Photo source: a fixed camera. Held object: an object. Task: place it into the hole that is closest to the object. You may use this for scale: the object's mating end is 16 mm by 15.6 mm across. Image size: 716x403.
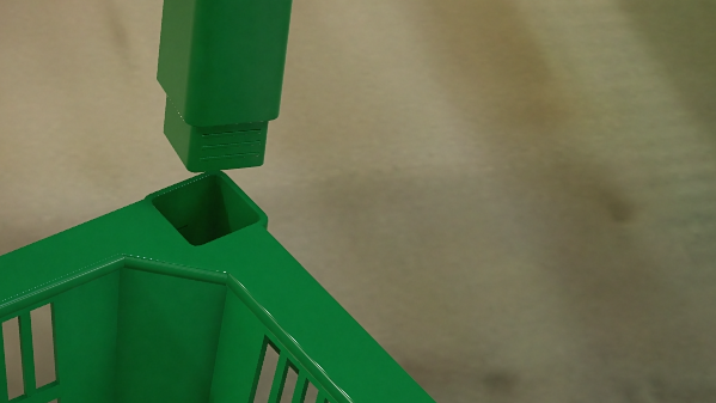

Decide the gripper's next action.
Tilt the object's back end 10° toward the camera, pivoting on its leading end. Turn it 15° counterclockwise, as seen from its back end. Shift the object 0.8 mm left and 4.1 mm toward the camera. Then slide it straight in.
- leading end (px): [214, 149]
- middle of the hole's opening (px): [205, 209]
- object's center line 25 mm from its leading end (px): [226, 34]
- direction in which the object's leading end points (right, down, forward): [-0.12, 0.85, 0.52]
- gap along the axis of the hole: 11.7 mm
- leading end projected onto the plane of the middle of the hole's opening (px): [211, 195]
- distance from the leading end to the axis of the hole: 4.2 mm
